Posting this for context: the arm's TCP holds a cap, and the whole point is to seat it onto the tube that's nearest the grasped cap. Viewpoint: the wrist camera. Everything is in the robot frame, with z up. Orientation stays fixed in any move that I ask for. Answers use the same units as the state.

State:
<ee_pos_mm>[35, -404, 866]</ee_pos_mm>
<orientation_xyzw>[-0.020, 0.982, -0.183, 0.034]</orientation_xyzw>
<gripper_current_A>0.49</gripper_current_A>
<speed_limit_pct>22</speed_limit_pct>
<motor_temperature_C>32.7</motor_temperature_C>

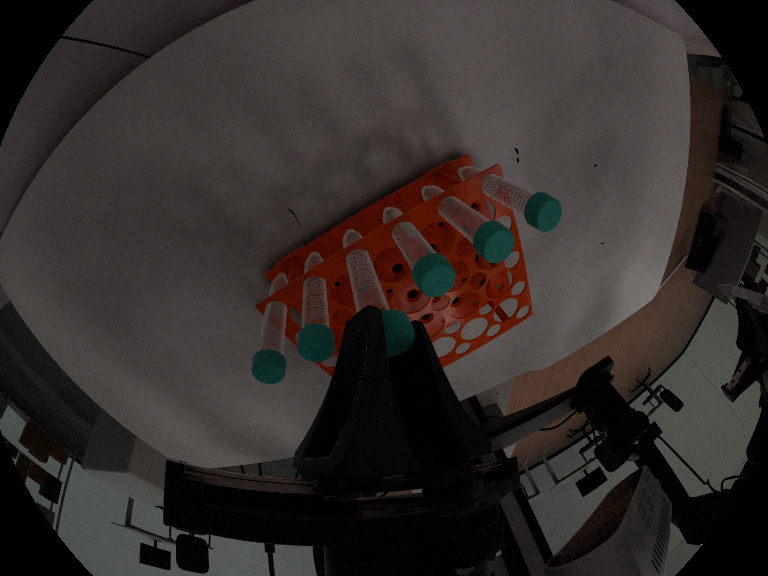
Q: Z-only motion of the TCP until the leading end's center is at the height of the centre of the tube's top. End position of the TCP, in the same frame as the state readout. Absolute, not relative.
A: [35, -404, 854]
